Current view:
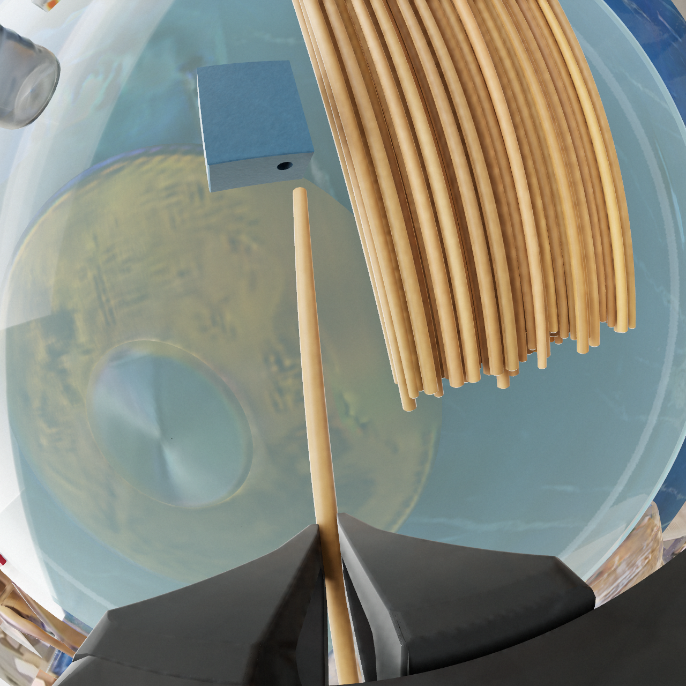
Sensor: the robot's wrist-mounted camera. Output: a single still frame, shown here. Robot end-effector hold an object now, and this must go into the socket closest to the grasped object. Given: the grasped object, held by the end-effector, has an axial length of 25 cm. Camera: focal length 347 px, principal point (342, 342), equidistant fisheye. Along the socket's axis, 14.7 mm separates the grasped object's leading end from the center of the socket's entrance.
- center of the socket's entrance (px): (284, 166)
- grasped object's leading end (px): (299, 190)
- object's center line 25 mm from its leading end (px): (302, 244)
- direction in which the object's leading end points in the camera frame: [-0.10, -0.96, 0.26]
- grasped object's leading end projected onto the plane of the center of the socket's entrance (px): (291, 158)

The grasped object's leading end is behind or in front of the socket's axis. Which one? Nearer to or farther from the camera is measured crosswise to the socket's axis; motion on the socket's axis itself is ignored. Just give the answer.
in front

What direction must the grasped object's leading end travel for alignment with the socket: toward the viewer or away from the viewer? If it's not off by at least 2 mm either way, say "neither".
away

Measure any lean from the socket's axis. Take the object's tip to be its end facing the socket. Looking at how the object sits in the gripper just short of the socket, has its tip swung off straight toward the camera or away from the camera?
Its tip has swung 17° away from the camera.

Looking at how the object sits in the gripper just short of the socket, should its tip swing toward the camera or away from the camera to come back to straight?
Its tip should swing 17° toward the camera.

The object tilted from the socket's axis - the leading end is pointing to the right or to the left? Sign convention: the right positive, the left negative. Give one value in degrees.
+8

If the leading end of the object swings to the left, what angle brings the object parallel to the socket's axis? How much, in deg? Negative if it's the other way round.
+8
